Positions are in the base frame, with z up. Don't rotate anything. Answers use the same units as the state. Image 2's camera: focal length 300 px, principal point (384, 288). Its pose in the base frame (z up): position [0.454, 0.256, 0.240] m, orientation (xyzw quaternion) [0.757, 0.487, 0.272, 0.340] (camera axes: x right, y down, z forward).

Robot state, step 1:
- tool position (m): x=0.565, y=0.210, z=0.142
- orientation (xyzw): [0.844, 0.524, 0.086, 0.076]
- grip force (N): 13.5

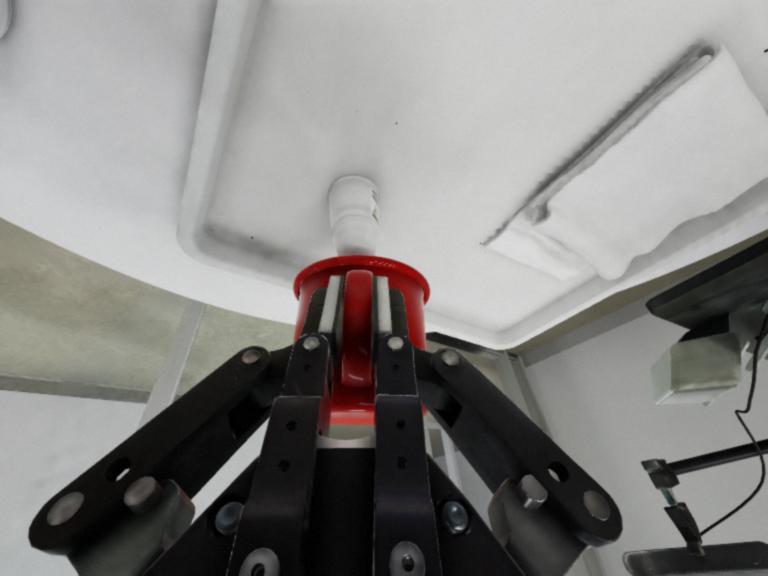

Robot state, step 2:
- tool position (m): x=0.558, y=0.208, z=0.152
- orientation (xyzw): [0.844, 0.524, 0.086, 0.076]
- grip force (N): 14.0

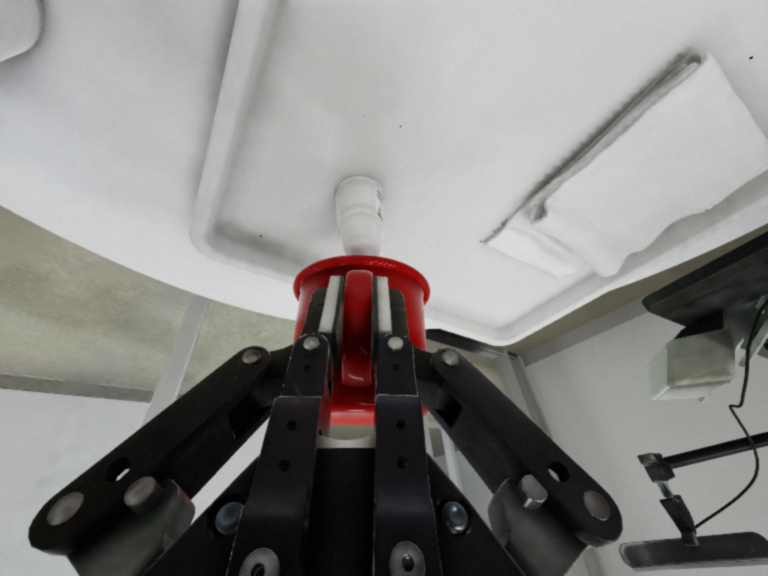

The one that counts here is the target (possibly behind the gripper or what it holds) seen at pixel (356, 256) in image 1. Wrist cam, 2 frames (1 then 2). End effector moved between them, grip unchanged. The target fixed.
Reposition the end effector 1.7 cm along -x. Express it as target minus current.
x=-0.017, y=0.000, z=0.000

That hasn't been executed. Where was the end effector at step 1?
x=0.565, y=0.210, z=0.142
